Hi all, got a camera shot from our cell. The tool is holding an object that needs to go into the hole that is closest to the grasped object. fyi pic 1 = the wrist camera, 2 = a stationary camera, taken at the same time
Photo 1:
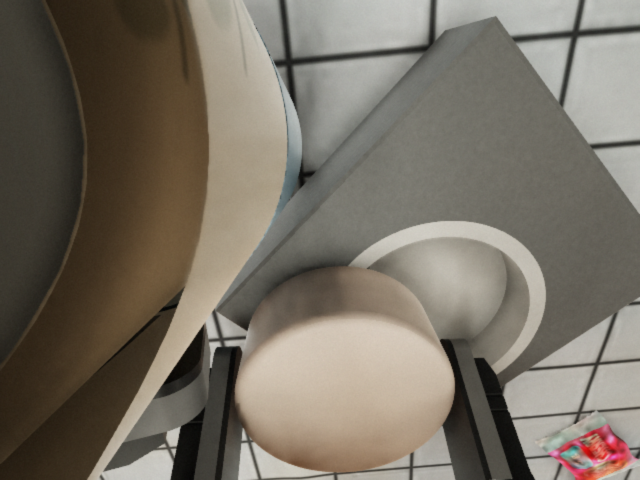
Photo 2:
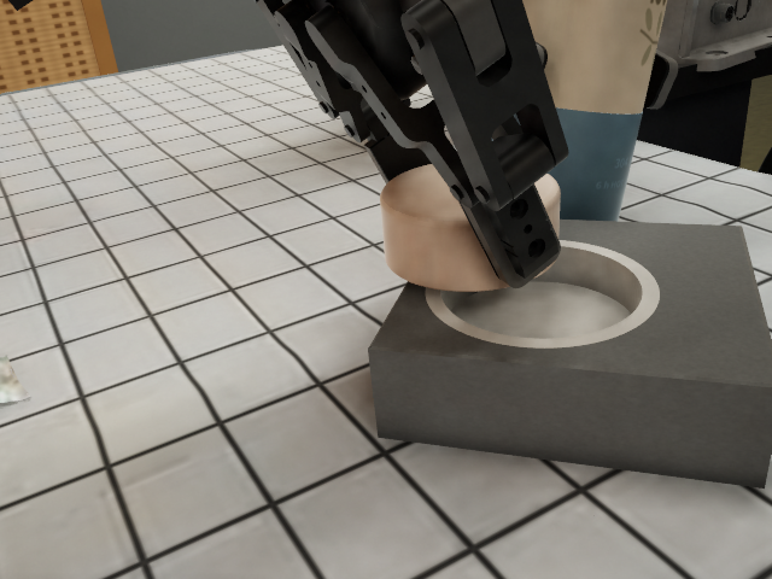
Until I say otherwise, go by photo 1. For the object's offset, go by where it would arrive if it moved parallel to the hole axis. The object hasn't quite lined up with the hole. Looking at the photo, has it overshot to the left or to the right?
It has overshot to the left.

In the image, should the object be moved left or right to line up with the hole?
Right

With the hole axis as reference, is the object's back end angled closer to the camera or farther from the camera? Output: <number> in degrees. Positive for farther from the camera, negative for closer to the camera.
-1
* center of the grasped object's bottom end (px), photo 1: (338, 344)
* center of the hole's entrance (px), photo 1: (432, 322)
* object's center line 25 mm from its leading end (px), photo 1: (345, 405)
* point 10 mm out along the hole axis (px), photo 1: (442, 342)
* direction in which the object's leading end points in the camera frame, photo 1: [-0.03, -0.43, 0.90]
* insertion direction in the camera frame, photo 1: [-0.03, -0.44, 0.90]
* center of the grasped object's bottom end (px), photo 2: (470, 251)
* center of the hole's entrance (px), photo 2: (538, 286)
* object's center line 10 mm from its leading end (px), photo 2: (469, 227)
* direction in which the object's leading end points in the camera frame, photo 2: [0.08, 0.88, 0.46]
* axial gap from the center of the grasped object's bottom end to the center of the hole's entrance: 2.1 mm
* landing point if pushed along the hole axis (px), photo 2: (470, 257)
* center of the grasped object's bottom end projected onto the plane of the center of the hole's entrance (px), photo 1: (338, 339)
